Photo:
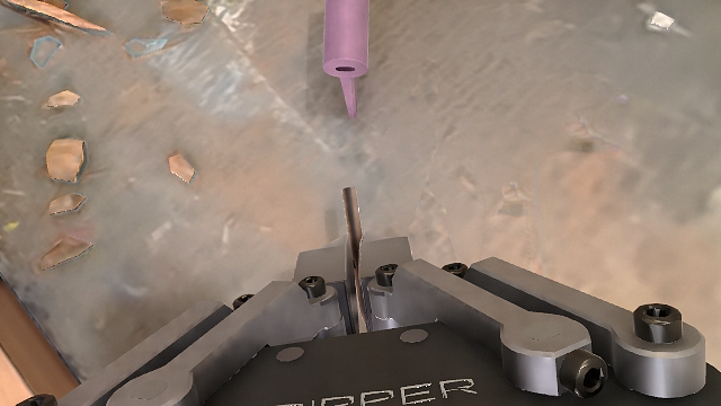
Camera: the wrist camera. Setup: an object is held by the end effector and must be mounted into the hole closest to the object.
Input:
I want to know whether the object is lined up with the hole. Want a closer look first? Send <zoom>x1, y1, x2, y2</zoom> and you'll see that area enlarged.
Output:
<zoom>190, 0, 470, 280</zoom>
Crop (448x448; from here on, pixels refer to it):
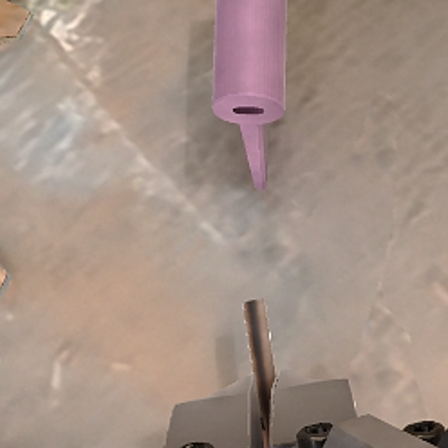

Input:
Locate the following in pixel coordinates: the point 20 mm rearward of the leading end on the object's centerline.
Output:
[269, 398]

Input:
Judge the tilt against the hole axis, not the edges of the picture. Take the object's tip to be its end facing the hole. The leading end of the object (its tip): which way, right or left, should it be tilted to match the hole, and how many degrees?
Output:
Right, 10.0°

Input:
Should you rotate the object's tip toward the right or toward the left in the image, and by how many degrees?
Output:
Toward the right, 10.0°

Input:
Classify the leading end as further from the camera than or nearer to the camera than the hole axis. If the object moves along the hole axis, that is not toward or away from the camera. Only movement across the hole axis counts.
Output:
Further

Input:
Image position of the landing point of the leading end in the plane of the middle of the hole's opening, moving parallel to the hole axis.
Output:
[257, 126]

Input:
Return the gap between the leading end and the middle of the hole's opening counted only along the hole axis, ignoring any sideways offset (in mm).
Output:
37 mm

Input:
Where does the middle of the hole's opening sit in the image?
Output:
[248, 110]

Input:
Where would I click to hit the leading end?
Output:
[253, 300]

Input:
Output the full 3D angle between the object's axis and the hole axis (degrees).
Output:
10.2°
